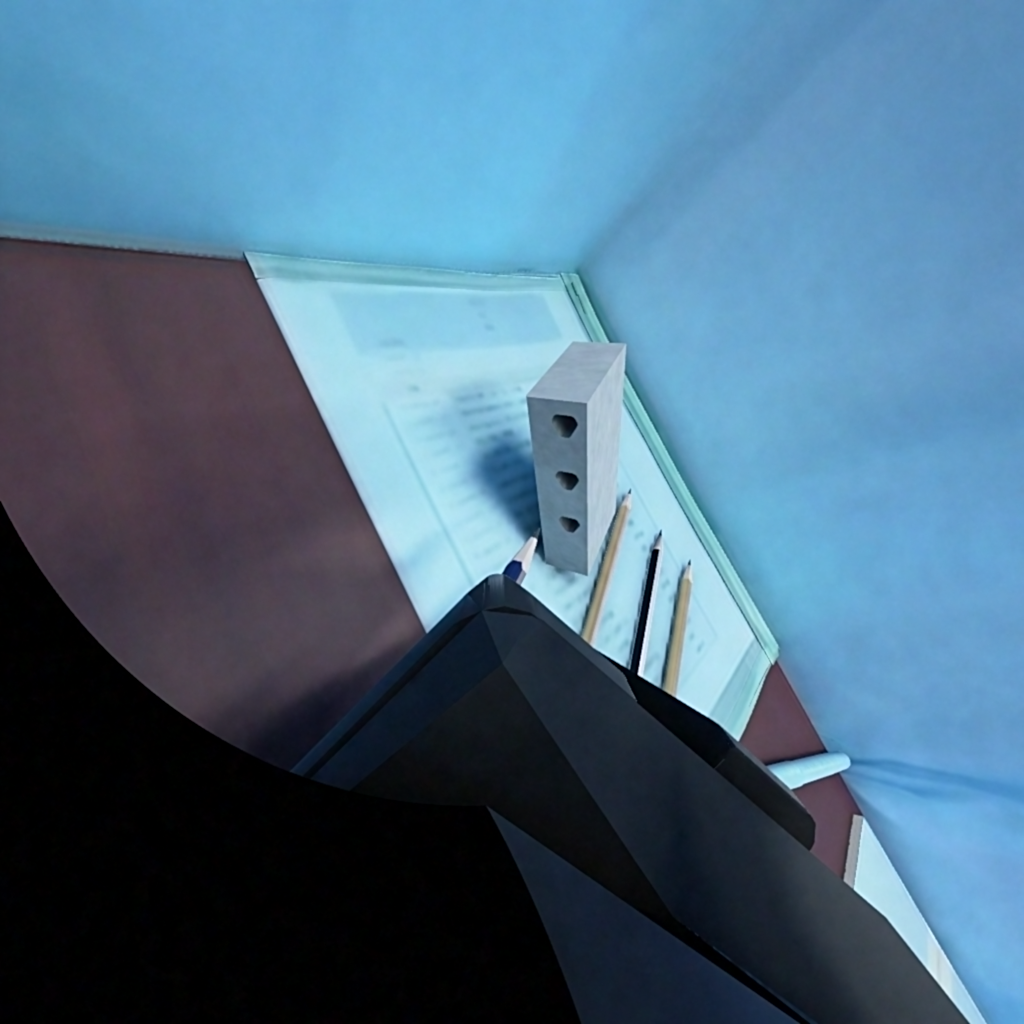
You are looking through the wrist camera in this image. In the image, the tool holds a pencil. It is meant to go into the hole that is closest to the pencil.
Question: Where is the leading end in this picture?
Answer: (539, 528)

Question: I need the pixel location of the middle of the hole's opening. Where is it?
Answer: (567, 480)

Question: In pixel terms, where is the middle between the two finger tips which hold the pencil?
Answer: (484, 611)

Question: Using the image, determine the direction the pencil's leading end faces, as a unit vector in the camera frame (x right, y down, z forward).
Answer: [0.40, -0.64, 0.66]

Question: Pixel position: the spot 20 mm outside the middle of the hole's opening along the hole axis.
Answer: (547, 513)

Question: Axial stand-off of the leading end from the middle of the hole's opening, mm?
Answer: 28.7 mm

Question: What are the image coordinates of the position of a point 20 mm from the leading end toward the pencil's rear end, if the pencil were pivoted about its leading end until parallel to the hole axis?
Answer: (514, 571)

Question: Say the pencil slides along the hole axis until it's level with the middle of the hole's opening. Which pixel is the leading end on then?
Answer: (568, 477)

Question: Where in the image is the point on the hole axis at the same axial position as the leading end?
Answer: (538, 530)

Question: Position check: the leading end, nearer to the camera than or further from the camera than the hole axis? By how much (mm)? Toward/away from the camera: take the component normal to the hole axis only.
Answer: Nearer, 1.6 mm

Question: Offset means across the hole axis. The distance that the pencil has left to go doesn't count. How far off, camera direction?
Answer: 1.6 mm too close to the camera.

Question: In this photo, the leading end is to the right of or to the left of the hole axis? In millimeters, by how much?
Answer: 0.0 mm

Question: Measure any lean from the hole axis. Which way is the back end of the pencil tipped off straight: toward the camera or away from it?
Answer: The back end is tipped toward the camera.
